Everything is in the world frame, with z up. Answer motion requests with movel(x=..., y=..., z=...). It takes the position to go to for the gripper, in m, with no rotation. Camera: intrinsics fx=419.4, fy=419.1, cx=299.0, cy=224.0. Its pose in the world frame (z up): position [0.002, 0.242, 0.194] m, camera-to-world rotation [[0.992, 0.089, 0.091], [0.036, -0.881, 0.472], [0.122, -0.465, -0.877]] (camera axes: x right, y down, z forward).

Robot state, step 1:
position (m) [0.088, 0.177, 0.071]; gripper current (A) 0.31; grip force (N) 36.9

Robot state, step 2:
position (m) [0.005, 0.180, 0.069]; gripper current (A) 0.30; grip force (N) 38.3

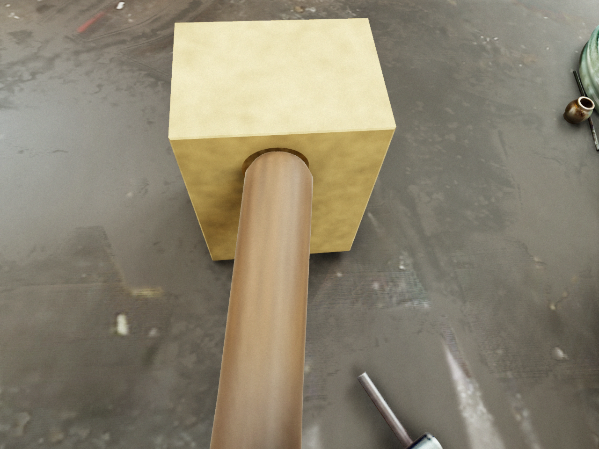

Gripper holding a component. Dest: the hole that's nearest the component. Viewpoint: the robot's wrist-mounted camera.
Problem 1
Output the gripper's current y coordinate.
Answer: 0.180
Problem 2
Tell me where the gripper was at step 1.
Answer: [0.088, 0.177, 0.071]
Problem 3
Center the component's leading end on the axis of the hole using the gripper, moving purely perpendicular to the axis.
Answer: movel(x=0.004, y=0.180, z=0.065)
